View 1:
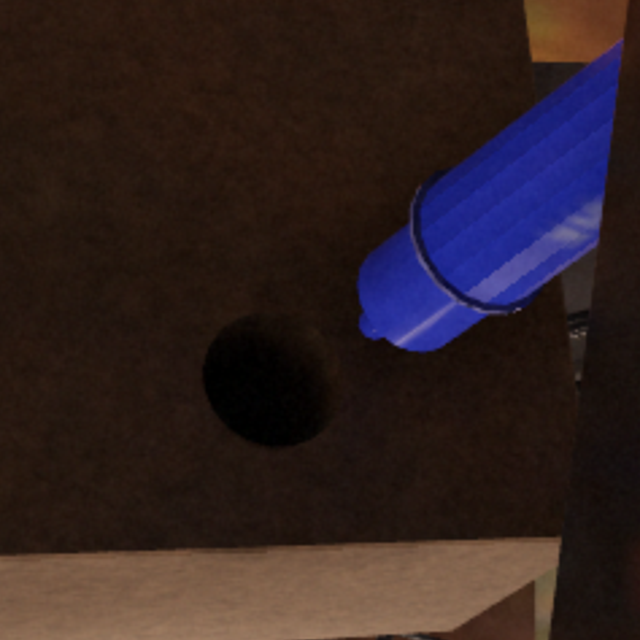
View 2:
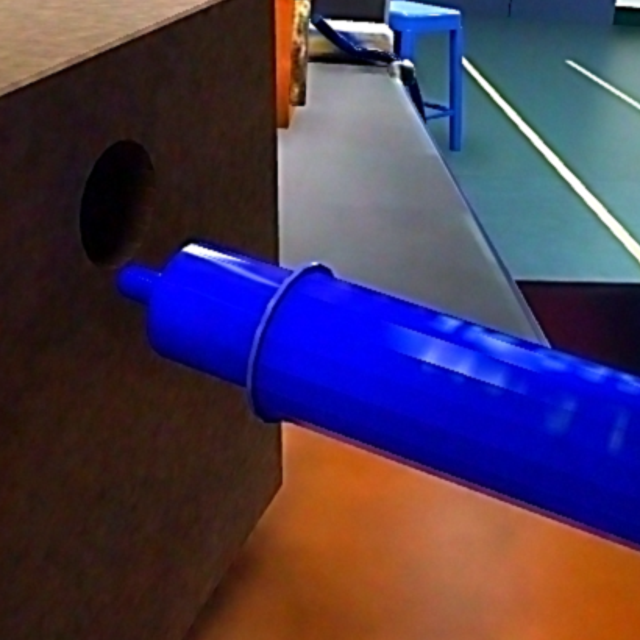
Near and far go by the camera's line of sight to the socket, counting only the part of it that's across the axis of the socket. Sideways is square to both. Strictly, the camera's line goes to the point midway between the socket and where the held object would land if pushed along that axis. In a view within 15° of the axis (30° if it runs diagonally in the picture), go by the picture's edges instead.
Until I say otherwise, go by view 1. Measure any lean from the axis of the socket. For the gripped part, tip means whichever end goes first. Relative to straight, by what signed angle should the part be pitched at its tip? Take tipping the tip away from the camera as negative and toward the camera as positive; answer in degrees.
-7°
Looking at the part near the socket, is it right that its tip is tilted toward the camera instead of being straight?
Yes
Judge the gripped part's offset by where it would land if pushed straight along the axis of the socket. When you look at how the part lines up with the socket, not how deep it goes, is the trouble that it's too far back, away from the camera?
Yes
